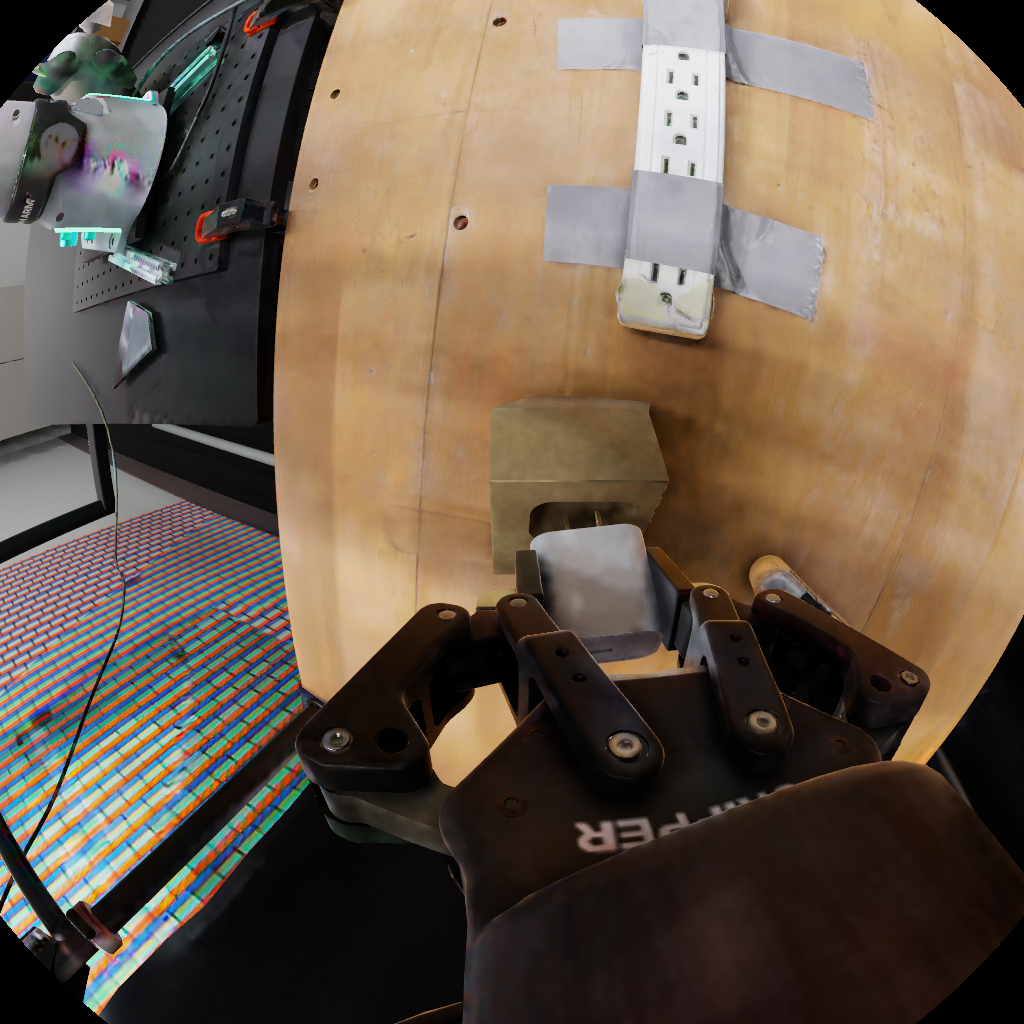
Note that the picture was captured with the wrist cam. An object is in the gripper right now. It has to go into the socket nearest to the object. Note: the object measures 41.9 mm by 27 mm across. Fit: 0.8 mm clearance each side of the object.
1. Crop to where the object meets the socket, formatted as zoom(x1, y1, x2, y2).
zoom(440, 460, 690, 710)
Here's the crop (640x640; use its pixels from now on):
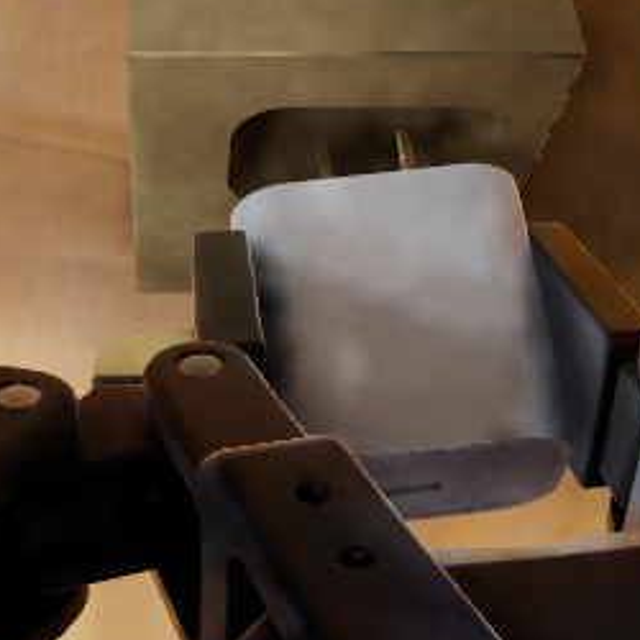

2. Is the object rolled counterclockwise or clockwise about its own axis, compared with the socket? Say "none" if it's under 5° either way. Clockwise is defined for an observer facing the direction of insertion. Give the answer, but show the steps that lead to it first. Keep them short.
Across its leading end, its midline runs from (317, 144) to (407, 134)
Matched to the socket, that would run from (317, 140) to (406, 139)
So it's rolled about 9° counterclockwise
Answer: Counterclockwise

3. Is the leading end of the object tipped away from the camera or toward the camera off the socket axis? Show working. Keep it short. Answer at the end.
If it were straight, the object would be seen about 56° from end-on
It's seen about 53° from end-on
Its rear end leans 56 - 53 = 3° toward the camera, so its leading end points away from the camera
Answer: Away

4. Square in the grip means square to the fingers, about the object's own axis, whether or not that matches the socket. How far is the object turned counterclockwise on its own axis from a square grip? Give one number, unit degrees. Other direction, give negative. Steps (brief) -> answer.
Across its leading end, its midline runs from (317, 144) to (407, 134)
Square in the fingers, that would run from (317, 140) to (406, 139)
So it's rolled about 9° counterclockwise
Answer: +9

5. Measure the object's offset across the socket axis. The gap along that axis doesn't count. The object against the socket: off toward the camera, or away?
toward the camera

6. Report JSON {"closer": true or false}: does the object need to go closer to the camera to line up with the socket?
{"closer": false}

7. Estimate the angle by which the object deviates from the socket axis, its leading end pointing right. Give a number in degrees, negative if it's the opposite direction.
-1

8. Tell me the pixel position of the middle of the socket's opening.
(363, 159)

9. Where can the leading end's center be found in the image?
(362, 139)

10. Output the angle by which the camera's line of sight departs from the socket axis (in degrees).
57

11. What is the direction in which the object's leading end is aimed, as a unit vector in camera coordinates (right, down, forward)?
[-0.02, -0.78, 0.62]

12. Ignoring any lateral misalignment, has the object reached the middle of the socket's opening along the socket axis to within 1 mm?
Yes

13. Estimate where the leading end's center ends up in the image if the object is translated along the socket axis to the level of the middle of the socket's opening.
(362, 137)

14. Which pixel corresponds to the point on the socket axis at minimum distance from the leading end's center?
(363, 161)
